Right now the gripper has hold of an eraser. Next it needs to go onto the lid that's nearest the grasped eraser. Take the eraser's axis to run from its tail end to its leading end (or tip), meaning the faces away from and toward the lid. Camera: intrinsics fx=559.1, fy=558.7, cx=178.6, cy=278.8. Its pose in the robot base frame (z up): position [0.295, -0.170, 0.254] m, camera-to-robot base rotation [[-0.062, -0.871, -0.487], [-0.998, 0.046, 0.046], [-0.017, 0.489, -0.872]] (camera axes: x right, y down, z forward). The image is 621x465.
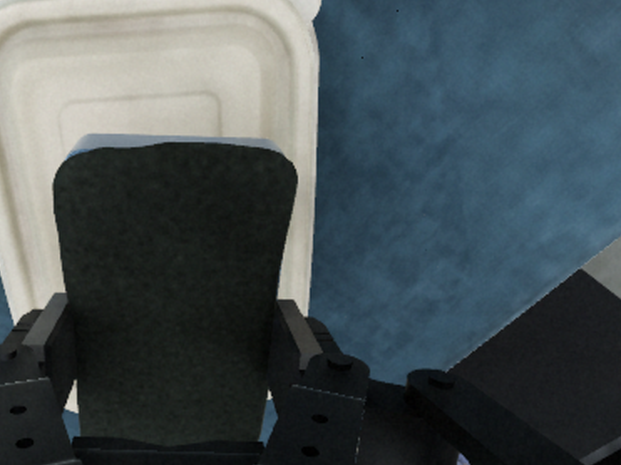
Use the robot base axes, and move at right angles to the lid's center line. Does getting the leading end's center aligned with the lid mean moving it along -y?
no
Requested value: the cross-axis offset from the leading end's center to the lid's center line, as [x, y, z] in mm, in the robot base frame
[-4.9, 10.7, 0.0]
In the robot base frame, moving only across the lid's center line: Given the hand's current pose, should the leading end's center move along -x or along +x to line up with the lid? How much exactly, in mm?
5 mm -x
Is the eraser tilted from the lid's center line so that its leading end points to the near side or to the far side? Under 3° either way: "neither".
neither
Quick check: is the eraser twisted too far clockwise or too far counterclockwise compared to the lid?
clockwise
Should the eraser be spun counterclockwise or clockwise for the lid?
Counterclockwise
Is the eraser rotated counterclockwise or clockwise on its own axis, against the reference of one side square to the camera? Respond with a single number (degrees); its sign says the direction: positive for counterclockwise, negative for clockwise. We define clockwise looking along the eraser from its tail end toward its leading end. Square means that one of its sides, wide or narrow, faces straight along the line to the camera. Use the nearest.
-0.3
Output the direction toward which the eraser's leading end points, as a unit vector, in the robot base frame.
[0.01, 0.01, -1.00]
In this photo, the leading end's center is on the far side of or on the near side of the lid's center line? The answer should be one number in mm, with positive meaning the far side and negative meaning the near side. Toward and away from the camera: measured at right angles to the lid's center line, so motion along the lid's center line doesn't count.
-7
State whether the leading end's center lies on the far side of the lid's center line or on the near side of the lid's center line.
near side
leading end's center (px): [173, 311]
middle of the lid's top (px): [150, 248]
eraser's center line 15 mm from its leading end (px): [173, 341]
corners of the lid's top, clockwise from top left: [53, 101], [219, 91], [226, 363], [97, 368]
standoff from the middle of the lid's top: 54 mm
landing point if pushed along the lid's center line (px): [177, 235]
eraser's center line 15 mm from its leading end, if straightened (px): [172, 340]
